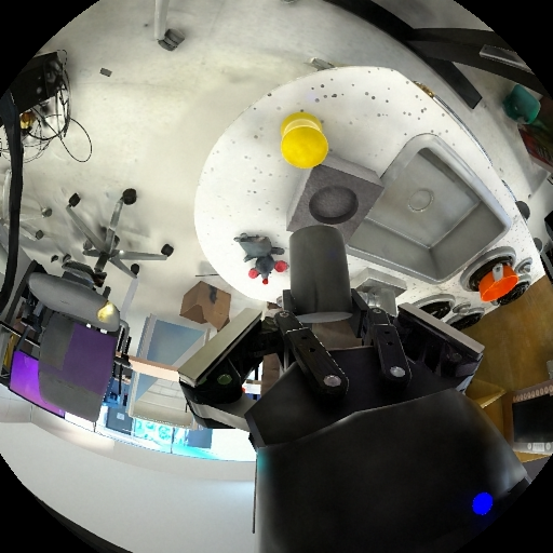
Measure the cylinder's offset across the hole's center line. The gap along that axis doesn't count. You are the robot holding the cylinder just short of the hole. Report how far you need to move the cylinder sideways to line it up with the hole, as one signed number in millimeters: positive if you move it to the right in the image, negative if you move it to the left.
+19 mm
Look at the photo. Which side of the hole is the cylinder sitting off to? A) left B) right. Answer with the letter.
A
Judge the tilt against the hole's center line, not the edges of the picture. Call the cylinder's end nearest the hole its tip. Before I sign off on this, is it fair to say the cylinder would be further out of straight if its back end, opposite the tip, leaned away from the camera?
Yes
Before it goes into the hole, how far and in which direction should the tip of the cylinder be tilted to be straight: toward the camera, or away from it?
14° away from the camera
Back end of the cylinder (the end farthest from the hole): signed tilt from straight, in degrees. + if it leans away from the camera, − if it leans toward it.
14°
